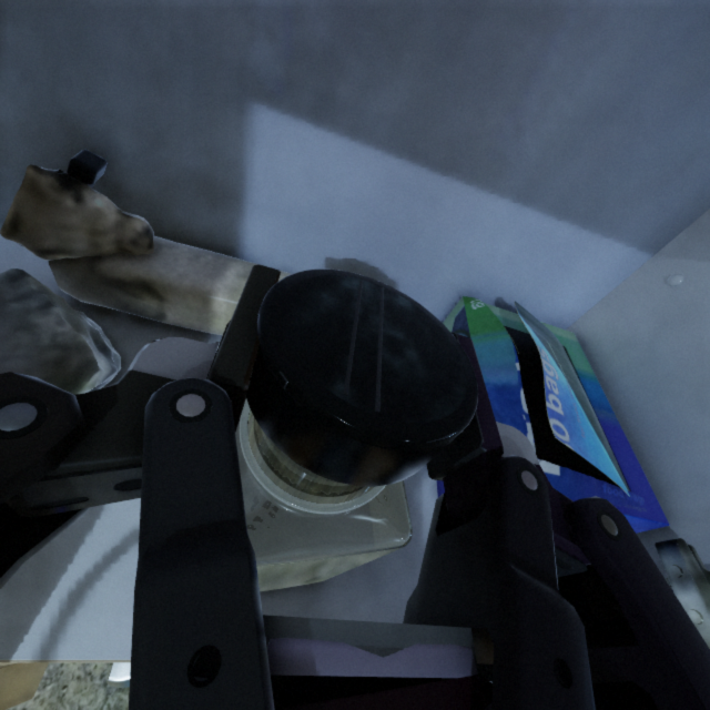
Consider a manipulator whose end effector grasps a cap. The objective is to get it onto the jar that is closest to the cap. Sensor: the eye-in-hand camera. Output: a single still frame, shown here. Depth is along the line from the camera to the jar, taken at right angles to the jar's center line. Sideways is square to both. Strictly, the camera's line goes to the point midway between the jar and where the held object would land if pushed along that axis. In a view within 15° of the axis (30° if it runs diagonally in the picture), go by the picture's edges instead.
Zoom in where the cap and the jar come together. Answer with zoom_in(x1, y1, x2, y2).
zoom_in(140, 250, 470, 580)
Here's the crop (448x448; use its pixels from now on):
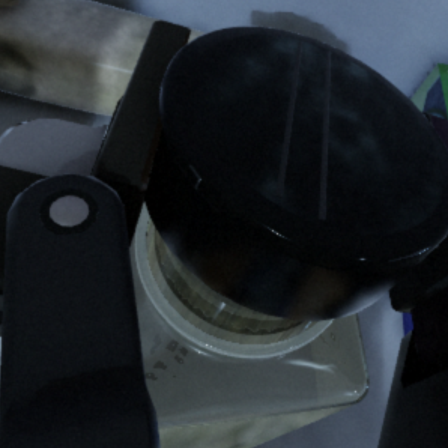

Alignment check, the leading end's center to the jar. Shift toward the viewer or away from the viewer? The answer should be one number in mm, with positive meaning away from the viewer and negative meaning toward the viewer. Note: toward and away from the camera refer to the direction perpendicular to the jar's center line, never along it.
+3.7

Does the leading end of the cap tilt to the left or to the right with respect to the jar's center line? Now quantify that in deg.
Left, 1°

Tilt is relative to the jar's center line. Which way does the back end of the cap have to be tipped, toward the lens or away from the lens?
Toward the lens

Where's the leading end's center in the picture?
[282, 187]

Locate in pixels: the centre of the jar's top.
[269, 207]

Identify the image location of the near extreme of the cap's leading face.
[221, 297]

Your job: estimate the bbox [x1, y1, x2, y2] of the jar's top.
[158, 123, 367, 317]

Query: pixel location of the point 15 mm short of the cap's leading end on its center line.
[314, 135]

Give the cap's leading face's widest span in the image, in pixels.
283 px

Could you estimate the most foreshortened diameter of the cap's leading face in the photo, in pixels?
203 px

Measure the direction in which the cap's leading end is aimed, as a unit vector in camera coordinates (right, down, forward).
[-0.39, 0.68, 0.63]

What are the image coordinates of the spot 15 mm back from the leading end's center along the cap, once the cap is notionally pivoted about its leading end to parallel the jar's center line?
[308, 141]

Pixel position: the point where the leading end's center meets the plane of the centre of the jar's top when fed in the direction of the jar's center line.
[263, 220]
